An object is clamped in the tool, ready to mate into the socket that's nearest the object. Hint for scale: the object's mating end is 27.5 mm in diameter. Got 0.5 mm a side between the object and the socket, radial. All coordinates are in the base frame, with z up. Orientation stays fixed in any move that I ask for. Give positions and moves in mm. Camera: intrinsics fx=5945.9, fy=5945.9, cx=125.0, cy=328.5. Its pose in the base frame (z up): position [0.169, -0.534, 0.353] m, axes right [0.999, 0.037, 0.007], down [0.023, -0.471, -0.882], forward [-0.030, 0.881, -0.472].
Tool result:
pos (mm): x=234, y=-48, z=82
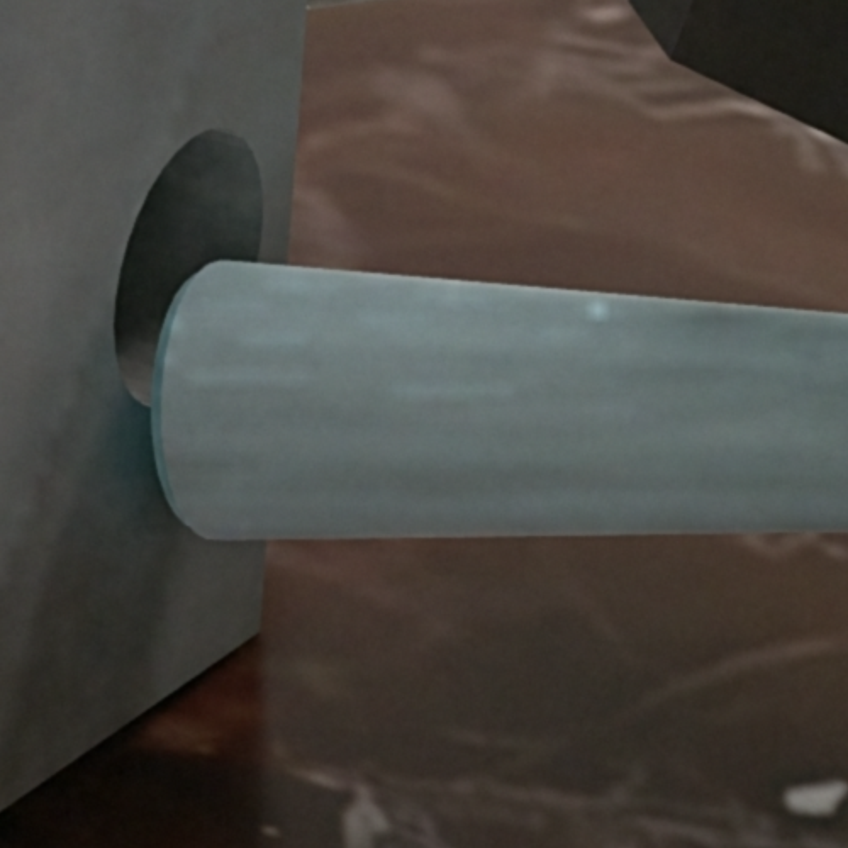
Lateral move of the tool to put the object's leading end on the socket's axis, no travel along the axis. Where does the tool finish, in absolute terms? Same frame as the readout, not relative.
x=237, y=-42, z=92
